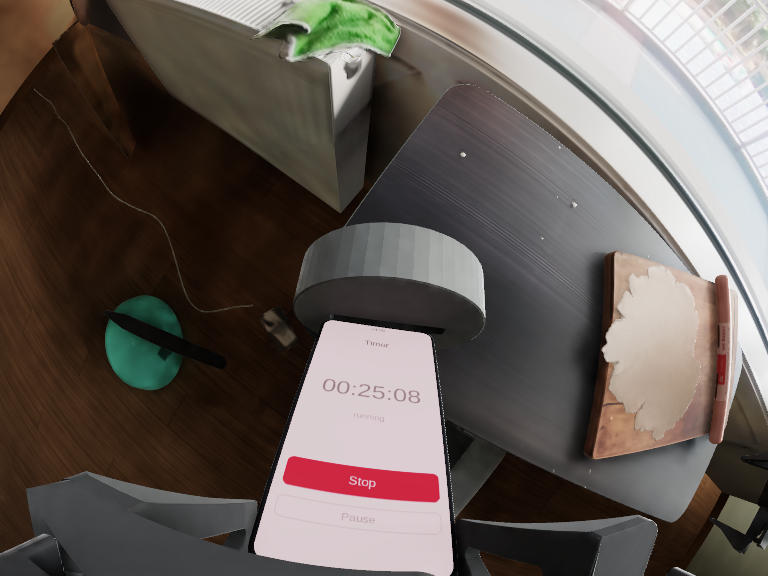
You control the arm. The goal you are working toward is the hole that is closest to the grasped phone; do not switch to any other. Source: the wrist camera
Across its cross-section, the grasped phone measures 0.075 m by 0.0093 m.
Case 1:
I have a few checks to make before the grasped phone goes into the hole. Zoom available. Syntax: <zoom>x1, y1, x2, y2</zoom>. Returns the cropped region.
<zoom>150, 216, 510, 576</zoom>
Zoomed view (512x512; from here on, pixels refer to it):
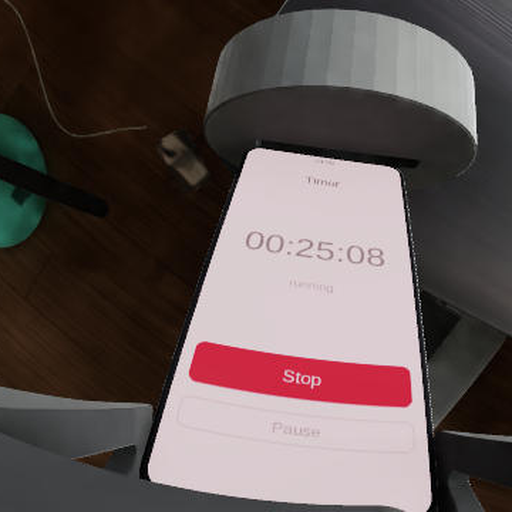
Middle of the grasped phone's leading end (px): (323, 162)
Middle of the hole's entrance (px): (338, 155)
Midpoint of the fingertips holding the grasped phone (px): (293, 448)
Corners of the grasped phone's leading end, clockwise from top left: (254, 144), (395, 164), (391, 179), (253, 160)
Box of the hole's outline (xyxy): [256, 139, 422, 169]
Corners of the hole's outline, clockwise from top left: (256, 139), (422, 160), (414, 169), (256, 149)
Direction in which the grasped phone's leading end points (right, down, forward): [0.04, -0.45, 0.89]
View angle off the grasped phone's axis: 35°
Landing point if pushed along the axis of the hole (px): (324, 155)
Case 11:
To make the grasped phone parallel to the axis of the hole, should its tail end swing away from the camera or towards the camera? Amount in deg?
35° away
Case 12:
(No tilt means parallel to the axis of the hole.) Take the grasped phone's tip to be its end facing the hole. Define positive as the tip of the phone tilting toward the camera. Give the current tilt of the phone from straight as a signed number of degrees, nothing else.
-35
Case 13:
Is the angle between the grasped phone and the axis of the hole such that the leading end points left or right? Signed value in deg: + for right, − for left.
-1
